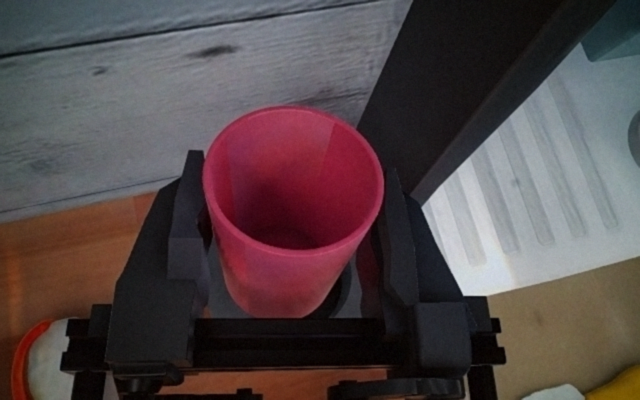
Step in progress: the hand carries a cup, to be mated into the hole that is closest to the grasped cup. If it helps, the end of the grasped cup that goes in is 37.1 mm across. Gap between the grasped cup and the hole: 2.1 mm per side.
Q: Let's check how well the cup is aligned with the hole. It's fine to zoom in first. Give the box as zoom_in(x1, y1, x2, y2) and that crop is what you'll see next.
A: zoom_in(140, 80, 460, 400)
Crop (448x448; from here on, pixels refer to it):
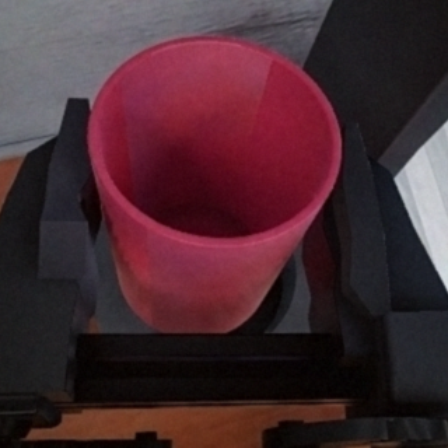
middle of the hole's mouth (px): [218, 272]
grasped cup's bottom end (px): [194, 267]
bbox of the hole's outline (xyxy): [138, 195, 295, 353]
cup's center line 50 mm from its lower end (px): [215, 146]
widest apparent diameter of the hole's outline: 159 px
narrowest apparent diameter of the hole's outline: 157 px
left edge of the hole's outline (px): [138, 270]
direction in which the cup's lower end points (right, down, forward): [-0.14, 0.52, 0.84]
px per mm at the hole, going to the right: 3.8
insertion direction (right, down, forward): [-0.11, 0.27, 0.96]

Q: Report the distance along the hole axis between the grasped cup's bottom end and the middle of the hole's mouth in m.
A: Hard to tell when looking along the axis: about 0.0200 to 0.0400 m. A side view would help.
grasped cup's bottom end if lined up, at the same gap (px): [225, 258]
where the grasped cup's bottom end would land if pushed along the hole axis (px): [190, 280]

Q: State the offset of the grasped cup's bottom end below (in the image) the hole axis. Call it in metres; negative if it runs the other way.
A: 0.0024

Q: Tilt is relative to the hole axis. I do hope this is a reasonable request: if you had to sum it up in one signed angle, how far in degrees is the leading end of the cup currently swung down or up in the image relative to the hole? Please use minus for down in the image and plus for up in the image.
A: -16°

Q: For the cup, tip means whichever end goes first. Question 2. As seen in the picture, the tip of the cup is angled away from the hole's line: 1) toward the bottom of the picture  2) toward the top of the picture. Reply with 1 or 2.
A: 1

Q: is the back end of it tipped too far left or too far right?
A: right

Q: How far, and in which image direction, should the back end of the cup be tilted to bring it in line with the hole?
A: 2° to the left
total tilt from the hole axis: 16 degrees
